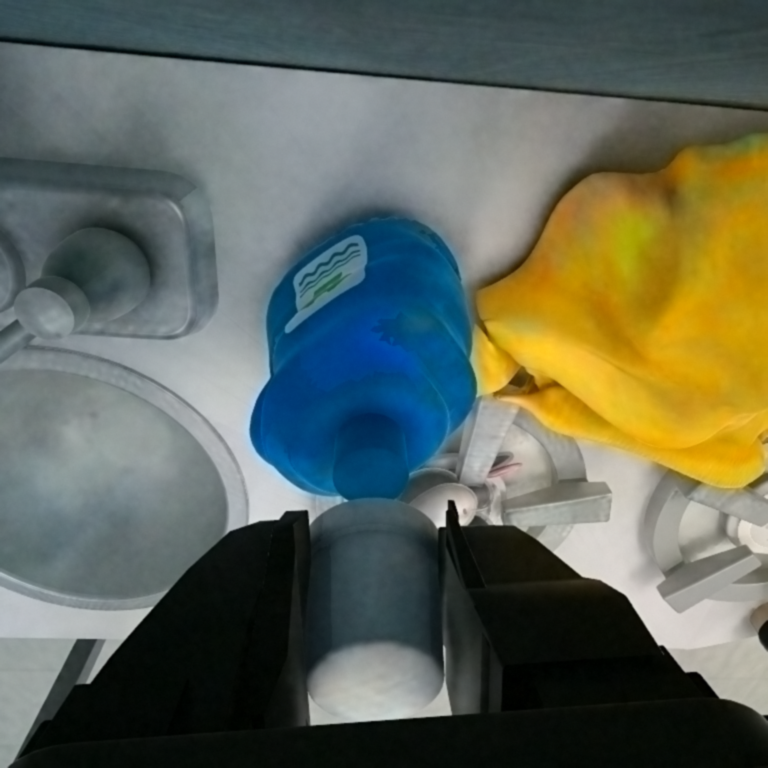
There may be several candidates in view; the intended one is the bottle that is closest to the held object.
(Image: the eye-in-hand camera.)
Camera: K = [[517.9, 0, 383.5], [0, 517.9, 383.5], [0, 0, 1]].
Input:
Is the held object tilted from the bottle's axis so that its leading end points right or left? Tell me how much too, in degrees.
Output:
0°
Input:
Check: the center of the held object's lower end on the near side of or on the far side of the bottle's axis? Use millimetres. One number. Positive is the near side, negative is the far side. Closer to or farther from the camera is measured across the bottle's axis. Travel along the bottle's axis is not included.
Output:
-2.7
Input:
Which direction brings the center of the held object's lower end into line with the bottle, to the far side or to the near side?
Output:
near side
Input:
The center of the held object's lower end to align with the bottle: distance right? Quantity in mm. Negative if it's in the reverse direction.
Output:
+0.2
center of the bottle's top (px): (370, 478)
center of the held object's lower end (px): (371, 550)
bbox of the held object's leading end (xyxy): [300, 495, 442, 598]
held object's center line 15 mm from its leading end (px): (373, 626)
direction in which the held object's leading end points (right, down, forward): [-0.04, -0.48, 0.88]
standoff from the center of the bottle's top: 16.1 mm
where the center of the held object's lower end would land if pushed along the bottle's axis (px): (370, 489)
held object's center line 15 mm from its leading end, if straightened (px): (373, 627)
